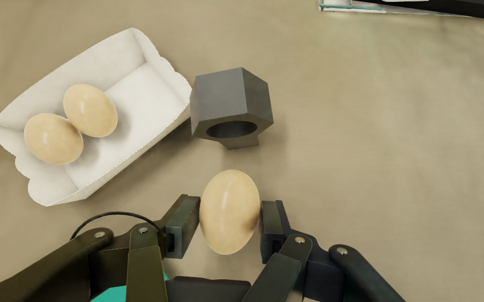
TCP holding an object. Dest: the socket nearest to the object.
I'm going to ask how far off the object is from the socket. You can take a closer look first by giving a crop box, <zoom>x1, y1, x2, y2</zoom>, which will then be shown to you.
<zoom>160, 40, 390, 270</zoom>
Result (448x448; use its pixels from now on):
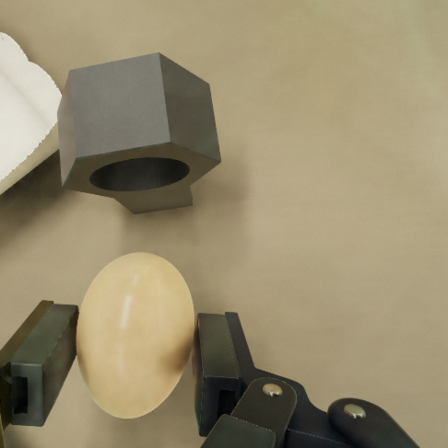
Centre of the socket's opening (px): (139,176)
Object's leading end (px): (147,253)
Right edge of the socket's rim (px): (189,170)
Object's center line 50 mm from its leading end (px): (126,387)
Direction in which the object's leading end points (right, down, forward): [0.15, -0.99, -0.02]
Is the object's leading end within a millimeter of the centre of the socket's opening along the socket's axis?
No
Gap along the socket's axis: 34 mm
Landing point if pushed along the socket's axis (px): (137,165)
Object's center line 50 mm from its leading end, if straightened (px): (163,399)
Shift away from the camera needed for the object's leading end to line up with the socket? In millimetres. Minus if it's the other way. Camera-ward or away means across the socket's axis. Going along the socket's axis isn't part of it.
13
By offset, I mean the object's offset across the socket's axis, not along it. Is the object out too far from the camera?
No
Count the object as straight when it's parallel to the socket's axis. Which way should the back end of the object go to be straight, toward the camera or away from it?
Toward the camera, by 15°.
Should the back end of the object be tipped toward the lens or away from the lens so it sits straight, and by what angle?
Toward the lens, 15°
